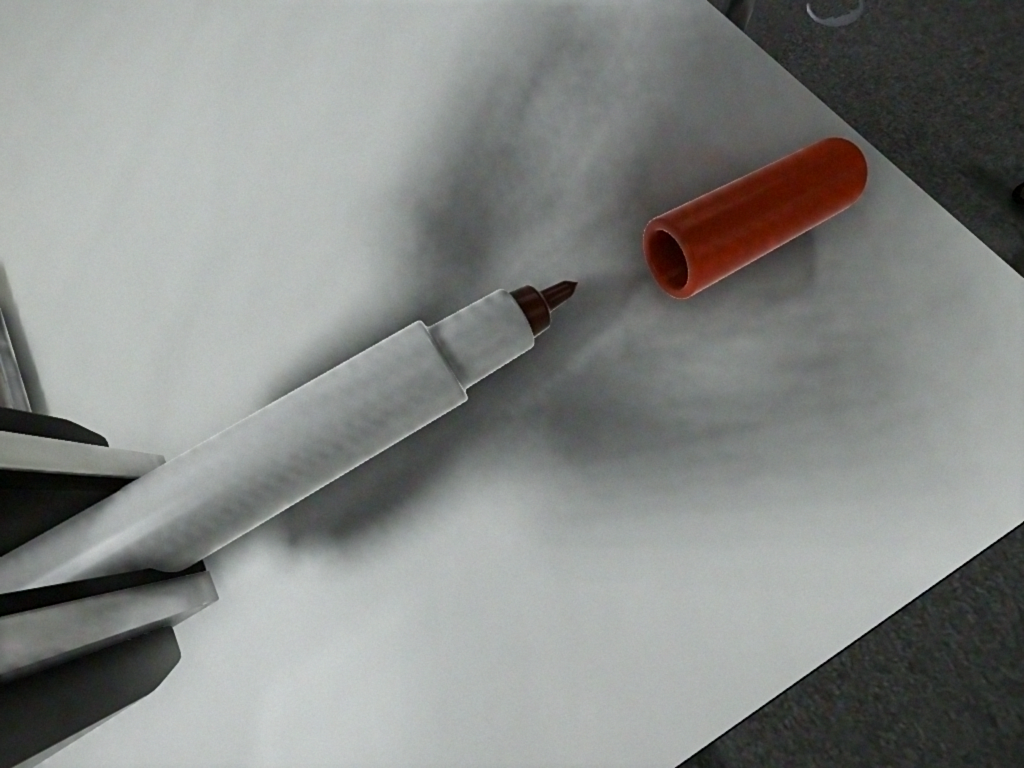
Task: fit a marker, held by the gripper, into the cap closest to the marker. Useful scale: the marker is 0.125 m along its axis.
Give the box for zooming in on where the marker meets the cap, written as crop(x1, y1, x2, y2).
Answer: crop(460, 60, 880, 480)
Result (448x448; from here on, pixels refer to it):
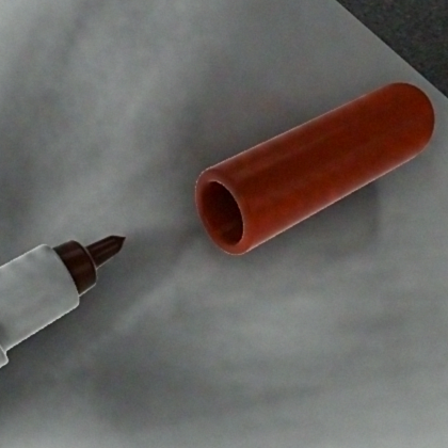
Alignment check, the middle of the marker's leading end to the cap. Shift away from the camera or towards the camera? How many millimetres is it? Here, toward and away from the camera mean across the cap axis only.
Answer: 7.8 mm away
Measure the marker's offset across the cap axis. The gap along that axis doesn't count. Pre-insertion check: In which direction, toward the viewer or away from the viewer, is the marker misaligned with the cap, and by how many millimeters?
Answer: Toward the viewer, 7.8 mm
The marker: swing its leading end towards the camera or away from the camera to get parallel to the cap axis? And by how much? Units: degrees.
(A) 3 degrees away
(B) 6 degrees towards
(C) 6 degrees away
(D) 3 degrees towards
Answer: B
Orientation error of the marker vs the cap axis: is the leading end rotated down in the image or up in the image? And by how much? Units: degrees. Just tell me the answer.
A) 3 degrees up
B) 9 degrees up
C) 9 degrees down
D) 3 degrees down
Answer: A
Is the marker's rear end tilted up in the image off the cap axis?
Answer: No
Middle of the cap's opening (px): (220, 214)
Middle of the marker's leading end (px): (125, 237)
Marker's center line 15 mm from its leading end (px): (45, 283)
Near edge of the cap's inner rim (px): (237, 206)
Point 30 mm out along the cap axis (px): (72, 290)
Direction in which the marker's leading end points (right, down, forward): [0.85, -0.51, 0.11]
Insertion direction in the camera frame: [0.89, -0.46, 0.01]
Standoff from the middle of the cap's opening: 19.4 mm
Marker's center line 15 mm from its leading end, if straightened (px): (42, 280)
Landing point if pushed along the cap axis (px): (233, 182)
